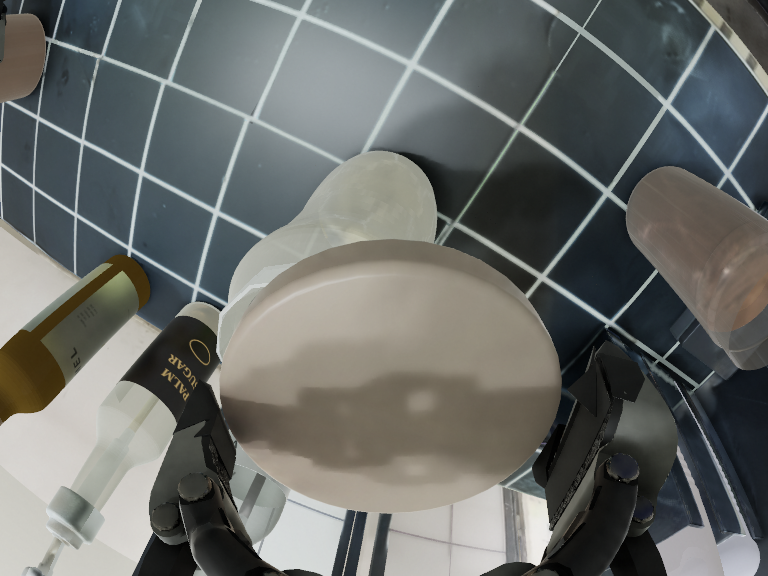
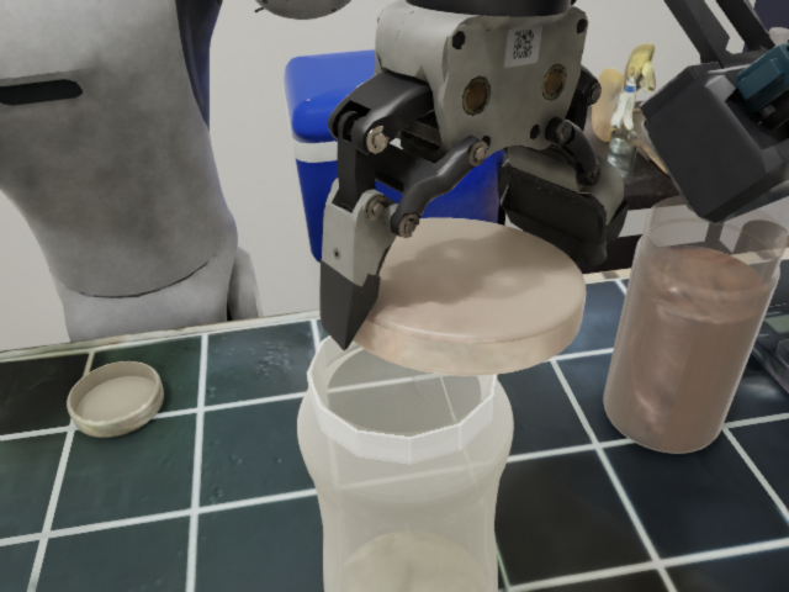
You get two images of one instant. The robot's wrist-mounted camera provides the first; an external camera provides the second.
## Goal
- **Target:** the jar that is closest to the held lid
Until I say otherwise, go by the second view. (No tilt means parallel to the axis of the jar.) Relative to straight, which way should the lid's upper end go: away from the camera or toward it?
Its upper end should go toward the camera.
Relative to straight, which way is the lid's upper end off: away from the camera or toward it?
Its upper end is off away from the camera.
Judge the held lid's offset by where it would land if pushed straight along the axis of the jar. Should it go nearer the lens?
Yes
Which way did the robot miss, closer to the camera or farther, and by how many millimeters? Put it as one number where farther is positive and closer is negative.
+26.1 mm
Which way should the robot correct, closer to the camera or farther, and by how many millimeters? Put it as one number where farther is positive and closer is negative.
-26.1 mm
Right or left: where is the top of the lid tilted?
right
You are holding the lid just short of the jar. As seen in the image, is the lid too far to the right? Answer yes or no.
Yes
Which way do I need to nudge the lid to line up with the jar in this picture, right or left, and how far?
Left, 21.5 mm
